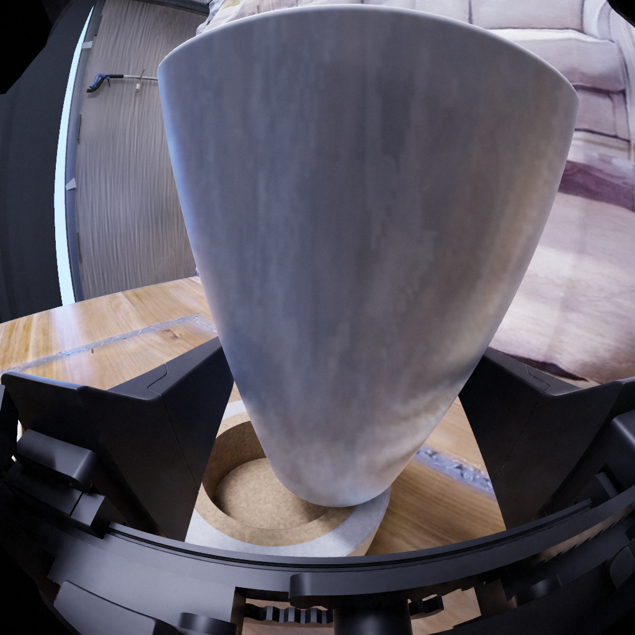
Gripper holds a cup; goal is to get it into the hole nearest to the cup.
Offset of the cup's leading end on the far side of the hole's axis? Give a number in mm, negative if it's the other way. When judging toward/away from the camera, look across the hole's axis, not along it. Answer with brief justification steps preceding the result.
Leading end at (336, 442), hole at (274, 465)
Gap along the axis ≈ 11.9 mm
Pushed straight in, it lands at (334, 457)
Its miss has a component of 11.7 px further from the camera
Scale that way ≈ 1.39 px/mm
Offset = 11.7 / 1.39 = 8.4 mm
Answer: 8.4
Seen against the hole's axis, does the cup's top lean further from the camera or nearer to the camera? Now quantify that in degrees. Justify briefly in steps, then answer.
If it were straight, the cup would be seen about 45° from end-on
It's seen about 29° from end-on
Its top leans 45 - 29 = 16° nearer to the camera, so its leading end points further from the camera
Answer: Nearer, 16 degrees
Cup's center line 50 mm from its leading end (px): (344, 381)
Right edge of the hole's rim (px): (348, 469)
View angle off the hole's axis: 40 degrees
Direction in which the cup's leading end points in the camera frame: [-0.01, 0.79, 0.61]
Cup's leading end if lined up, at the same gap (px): (273, 450)
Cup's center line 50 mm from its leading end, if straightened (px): (347, 360)
